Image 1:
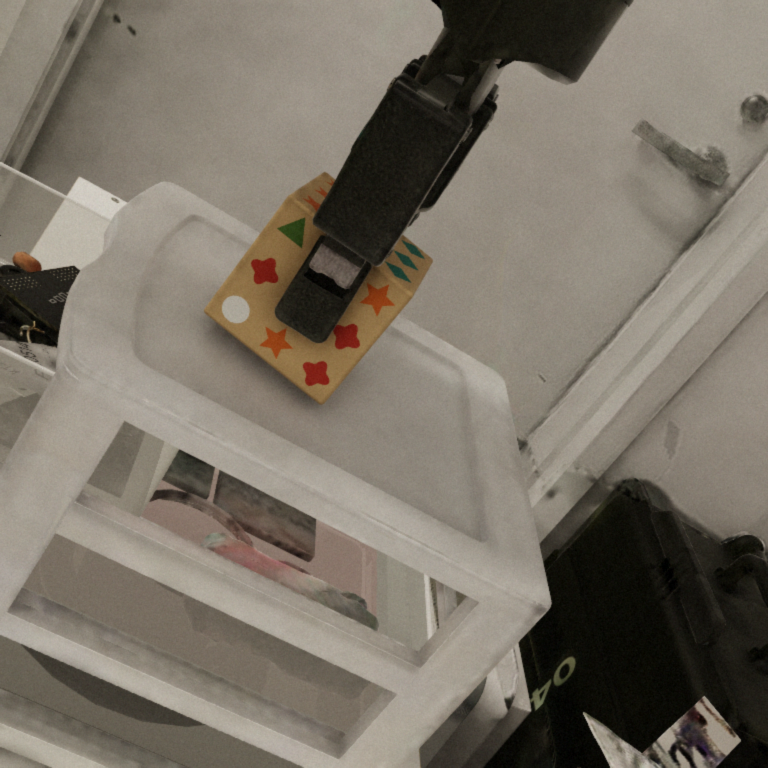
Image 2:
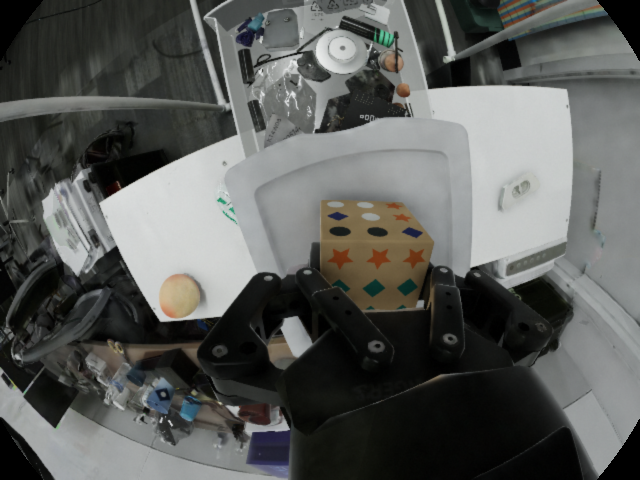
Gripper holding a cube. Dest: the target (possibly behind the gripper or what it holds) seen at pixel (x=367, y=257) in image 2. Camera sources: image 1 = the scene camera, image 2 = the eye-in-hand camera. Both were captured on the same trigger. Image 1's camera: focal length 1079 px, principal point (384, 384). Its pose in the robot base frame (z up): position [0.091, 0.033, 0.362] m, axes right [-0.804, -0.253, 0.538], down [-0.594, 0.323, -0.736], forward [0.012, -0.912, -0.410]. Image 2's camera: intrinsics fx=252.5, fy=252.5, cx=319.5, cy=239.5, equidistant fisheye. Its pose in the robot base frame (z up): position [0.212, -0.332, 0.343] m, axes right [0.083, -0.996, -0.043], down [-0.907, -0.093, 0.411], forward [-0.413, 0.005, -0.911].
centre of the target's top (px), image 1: (317, 363)
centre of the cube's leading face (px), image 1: (281, 338)
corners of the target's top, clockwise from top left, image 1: (176, 207), (462, 371), (487, 549), (108, 352)
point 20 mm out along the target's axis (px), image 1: (343, 326)
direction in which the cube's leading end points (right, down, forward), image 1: [-0.60, 0.71, 0.36]
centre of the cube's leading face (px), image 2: (359, 237)
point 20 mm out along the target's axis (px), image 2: (371, 270)
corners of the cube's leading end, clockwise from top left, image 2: (320, 199), (403, 201), (391, 269), (319, 269)
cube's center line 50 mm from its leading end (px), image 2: (371, 279)
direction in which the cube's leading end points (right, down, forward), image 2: [0.00, -0.48, 0.88]
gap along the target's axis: 3.8 mm
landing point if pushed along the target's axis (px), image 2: (359, 235)
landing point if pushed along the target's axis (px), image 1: (276, 345)

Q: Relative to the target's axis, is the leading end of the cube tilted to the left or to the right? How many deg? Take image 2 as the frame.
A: left, 1°

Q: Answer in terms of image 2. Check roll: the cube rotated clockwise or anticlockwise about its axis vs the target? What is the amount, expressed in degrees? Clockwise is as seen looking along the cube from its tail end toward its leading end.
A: clockwise, 14°

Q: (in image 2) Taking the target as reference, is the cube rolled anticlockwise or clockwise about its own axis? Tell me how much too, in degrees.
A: clockwise, 14°

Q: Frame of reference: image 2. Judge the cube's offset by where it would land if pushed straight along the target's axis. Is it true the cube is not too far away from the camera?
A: Yes

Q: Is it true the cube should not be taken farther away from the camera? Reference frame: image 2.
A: No

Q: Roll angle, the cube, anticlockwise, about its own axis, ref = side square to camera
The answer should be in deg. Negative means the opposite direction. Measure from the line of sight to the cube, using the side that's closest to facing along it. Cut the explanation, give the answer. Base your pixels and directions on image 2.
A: -20

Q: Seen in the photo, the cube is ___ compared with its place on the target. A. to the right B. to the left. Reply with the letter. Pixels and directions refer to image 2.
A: B

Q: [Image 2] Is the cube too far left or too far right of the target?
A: left

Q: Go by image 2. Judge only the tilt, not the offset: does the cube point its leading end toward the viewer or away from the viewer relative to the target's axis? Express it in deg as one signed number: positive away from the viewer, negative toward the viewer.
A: -5

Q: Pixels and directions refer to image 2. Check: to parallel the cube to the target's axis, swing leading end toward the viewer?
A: no
